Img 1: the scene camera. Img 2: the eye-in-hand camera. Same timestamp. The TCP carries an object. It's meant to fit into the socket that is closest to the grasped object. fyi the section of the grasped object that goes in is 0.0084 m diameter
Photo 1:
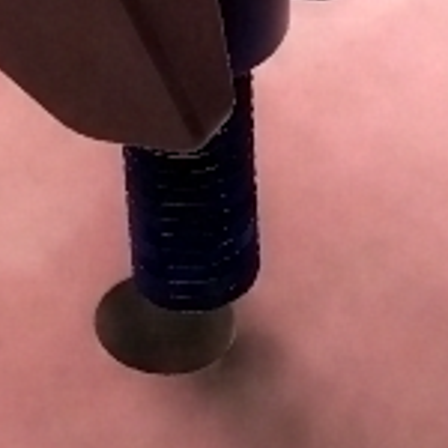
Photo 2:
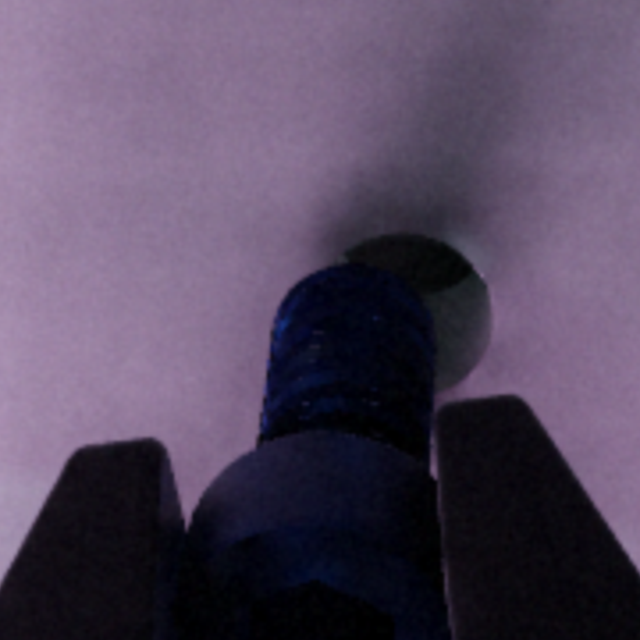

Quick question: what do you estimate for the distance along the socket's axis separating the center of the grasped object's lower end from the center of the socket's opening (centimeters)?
0.29 cm
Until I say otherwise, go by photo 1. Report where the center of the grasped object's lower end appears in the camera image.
(196, 273)
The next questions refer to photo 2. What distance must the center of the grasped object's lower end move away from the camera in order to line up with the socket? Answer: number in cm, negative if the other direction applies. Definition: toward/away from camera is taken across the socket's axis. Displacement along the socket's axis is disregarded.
0.02
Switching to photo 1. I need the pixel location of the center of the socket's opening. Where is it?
(165, 321)
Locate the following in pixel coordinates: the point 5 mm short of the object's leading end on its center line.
(194, 215)
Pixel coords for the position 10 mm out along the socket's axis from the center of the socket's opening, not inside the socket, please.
(171, 210)
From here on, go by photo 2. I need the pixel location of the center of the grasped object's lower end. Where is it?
(354, 330)
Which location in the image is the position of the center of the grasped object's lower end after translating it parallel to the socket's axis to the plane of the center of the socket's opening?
(357, 308)
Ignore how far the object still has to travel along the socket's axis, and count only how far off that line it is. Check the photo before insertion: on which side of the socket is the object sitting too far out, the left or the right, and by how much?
The left, 2.4 mm
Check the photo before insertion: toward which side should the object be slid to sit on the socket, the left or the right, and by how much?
The right, 2.4 mm
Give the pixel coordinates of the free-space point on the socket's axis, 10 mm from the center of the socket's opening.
(395, 398)
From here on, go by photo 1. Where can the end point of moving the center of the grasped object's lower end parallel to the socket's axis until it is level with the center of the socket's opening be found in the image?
(194, 305)
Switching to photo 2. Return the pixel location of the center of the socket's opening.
(403, 317)
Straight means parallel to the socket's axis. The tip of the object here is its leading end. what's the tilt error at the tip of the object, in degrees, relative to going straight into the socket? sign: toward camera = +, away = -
+5°
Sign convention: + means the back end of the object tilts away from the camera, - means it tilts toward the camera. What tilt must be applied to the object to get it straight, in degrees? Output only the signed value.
-5
